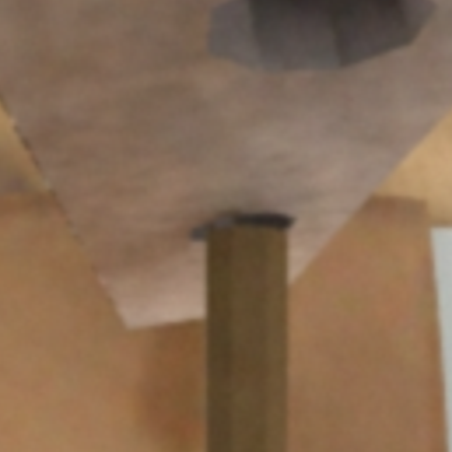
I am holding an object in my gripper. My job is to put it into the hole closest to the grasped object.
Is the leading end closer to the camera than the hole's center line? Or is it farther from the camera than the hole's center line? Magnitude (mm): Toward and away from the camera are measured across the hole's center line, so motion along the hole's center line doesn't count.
7 mm closer

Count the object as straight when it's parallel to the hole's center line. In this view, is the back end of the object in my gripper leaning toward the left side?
Yes

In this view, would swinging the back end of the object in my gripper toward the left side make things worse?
Yes
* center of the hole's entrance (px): (242, 228)
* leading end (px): (246, 234)
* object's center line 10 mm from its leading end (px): (245, 324)
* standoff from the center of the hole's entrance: 2 mm
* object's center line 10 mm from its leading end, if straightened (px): (259, 323)
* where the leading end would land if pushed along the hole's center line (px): (242, 212)
